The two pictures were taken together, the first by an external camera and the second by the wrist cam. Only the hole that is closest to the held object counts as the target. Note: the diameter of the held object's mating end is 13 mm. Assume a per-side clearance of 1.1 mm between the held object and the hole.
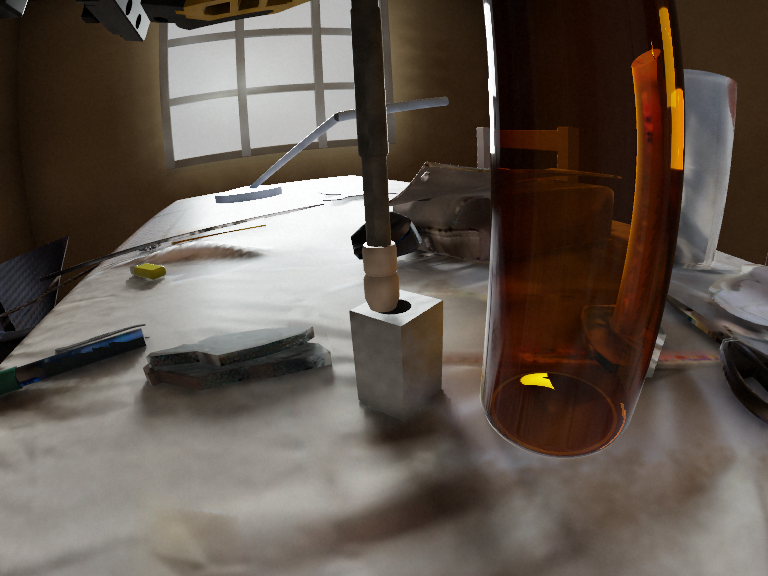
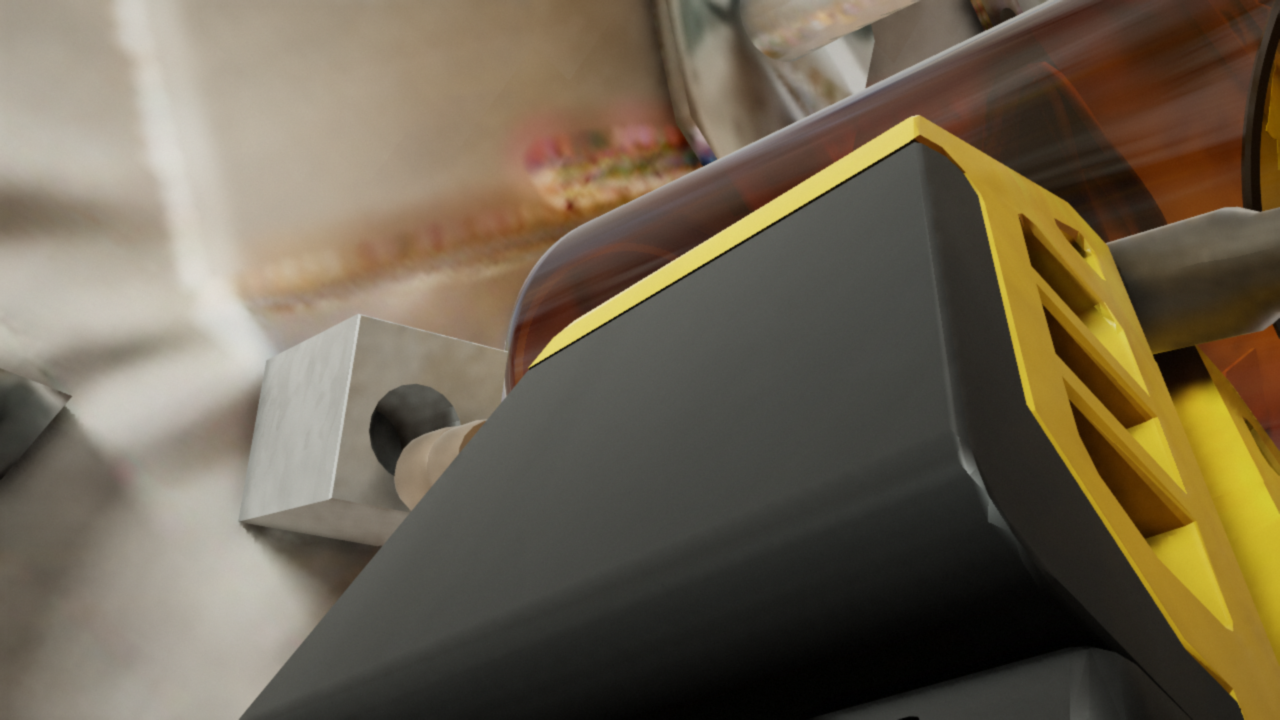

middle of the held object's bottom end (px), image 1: [383, 309]
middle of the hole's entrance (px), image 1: [392, 306]
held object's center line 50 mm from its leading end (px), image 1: [375, 175]
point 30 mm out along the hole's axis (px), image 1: [388, 232]
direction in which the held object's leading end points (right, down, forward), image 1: [0.06, 0.93, 0.35]
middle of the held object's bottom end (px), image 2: [422, 480]
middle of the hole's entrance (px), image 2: [416, 433]
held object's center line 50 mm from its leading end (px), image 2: [581, 439]
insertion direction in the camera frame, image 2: [-0.52, 0.16, 0.84]
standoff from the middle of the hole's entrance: 1.7 mm
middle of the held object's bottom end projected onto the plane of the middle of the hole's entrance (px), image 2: [417, 481]
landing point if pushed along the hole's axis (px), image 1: [383, 313]
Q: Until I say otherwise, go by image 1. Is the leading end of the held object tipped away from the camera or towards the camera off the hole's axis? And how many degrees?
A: 0 deg
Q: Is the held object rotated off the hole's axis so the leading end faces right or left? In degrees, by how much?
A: 0 deg
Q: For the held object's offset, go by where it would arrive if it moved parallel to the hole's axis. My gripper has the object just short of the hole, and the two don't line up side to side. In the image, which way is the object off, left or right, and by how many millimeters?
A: Left, 3.7 mm
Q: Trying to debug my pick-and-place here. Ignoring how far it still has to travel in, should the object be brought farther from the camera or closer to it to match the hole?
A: Farther
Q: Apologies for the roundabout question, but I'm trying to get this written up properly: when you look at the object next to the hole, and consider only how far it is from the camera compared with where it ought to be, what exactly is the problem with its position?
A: It's too close to the camera
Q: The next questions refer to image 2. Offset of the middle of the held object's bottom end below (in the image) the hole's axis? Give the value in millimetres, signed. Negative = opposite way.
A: 7.2
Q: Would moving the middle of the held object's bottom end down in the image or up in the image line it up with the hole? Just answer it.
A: up
